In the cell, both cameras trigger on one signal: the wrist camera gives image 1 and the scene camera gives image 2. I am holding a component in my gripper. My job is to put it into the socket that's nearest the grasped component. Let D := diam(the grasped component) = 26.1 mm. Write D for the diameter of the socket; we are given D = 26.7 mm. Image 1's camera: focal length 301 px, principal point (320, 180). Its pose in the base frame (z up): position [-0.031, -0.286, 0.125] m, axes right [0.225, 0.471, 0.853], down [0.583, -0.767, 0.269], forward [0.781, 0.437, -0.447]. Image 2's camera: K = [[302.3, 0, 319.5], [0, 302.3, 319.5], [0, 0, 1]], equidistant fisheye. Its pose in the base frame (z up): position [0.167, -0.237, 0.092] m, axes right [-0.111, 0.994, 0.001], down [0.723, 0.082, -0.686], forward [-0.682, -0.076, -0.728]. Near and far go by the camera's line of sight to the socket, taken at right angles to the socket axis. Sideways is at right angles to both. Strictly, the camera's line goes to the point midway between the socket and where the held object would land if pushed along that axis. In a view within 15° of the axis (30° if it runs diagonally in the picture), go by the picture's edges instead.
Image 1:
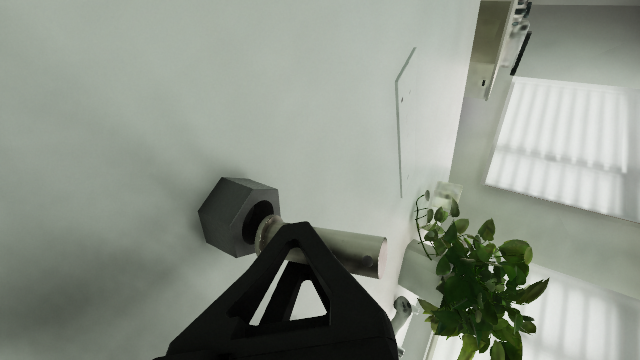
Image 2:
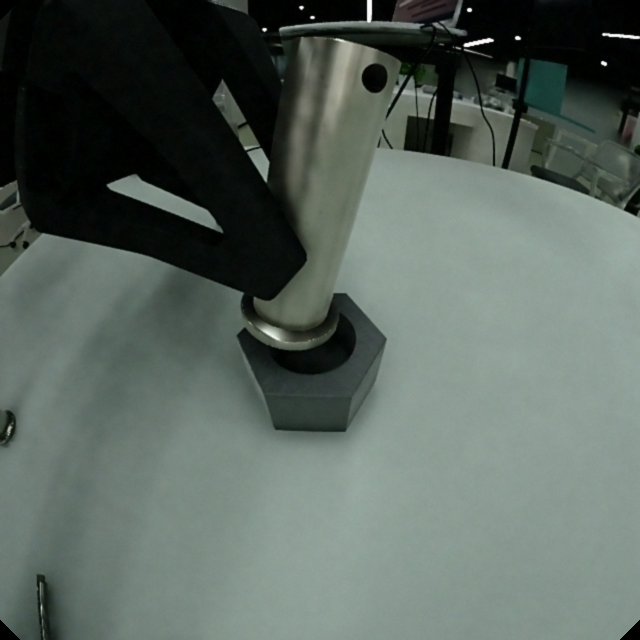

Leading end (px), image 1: (268, 238)
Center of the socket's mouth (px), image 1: (258, 222)
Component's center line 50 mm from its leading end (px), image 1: (355, 253)
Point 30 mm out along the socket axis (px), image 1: (302, 241)
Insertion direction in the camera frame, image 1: [-0.85, -0.27, 0.45]
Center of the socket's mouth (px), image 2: (310, 336)
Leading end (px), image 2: (289, 313)
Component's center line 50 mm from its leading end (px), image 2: (330, 117)
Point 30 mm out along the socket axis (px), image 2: (308, 249)
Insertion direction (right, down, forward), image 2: [0.00, 0.69, 0.73]
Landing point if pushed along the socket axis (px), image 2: (291, 338)
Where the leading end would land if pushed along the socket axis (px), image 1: (254, 231)
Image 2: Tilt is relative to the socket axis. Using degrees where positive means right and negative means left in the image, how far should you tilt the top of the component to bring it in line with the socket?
-12°
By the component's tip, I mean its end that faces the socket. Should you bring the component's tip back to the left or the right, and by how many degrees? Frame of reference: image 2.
The right, 12°
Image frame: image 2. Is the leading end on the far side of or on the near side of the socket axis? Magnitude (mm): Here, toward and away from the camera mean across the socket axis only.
Near side, 0.4 mm
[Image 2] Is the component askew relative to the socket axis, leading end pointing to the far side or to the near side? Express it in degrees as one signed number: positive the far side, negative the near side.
-2
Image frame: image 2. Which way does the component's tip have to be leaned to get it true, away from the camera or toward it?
Away
